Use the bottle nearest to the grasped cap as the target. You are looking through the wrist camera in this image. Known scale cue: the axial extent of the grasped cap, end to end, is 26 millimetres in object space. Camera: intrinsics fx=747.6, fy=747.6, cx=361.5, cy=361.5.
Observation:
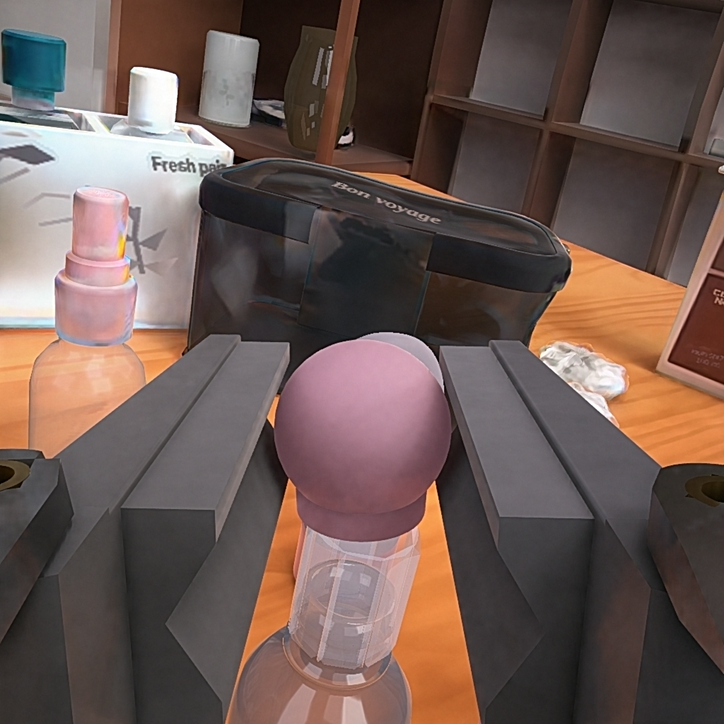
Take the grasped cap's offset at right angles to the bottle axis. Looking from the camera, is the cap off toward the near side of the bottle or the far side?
Near side

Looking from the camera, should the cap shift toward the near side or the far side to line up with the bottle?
Far side

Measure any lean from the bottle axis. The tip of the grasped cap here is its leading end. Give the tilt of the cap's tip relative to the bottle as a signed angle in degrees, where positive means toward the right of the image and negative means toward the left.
+10.2°

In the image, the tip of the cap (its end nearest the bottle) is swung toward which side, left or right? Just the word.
right

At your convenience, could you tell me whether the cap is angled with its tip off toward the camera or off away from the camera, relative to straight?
Toward

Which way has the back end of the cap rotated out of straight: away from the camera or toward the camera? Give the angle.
Away from the camera, 2.2°

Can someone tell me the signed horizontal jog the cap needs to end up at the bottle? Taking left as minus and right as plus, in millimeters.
+1.3 mm

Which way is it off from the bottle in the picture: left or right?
Left
